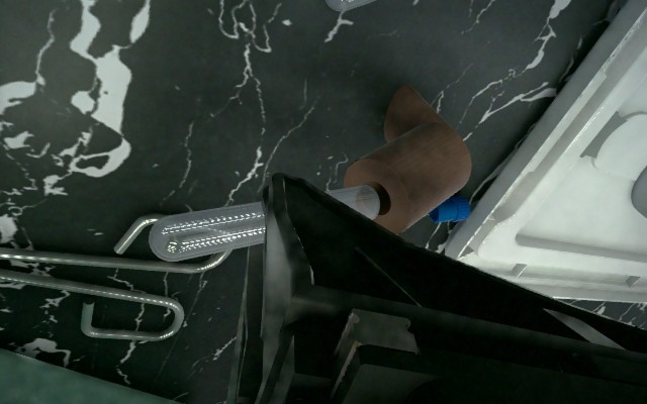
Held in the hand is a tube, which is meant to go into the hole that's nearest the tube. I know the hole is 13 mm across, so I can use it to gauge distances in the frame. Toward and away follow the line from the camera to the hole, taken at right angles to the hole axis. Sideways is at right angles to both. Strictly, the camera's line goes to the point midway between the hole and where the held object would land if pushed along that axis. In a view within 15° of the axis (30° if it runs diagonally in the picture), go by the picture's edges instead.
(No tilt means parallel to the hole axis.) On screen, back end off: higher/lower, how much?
Higher, 16°

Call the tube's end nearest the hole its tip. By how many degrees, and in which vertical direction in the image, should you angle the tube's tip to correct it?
16° up

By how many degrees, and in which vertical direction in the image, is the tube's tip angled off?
16° down
